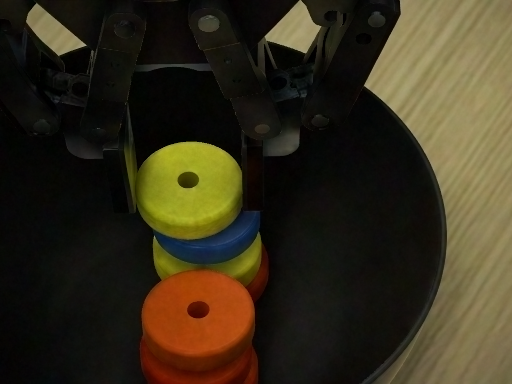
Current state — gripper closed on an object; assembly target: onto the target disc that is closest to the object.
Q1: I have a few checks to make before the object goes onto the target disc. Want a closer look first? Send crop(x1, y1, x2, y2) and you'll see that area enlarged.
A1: crop(70, 90, 340, 360)
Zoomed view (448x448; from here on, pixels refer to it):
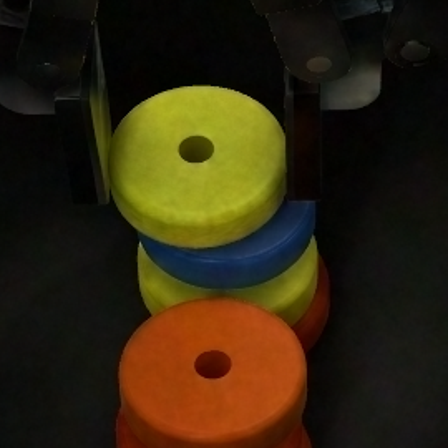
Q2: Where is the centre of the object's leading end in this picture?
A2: (200, 181)
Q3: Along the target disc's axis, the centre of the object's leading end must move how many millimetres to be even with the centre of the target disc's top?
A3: 1 mm
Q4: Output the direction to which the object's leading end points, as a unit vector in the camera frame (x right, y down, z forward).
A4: [0.03, 0.63, 0.78]
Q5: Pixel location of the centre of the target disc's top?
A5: (224, 191)
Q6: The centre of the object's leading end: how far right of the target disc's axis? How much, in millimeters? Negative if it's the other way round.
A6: -5
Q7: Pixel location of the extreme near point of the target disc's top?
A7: (227, 262)
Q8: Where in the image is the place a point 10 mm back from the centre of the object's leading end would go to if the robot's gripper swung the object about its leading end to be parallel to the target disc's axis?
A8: (198, 150)
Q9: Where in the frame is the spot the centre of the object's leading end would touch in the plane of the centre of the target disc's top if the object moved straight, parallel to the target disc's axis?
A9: (200, 185)
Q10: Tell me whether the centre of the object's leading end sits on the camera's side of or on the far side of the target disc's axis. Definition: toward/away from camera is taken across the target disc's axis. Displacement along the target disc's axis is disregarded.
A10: Far side
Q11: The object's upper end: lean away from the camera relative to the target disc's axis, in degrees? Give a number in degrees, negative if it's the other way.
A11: -1
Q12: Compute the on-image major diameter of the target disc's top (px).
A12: 179 px
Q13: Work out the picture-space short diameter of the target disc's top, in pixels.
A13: 138 px
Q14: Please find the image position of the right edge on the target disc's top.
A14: (315, 187)
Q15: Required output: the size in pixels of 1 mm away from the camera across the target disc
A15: 3.7
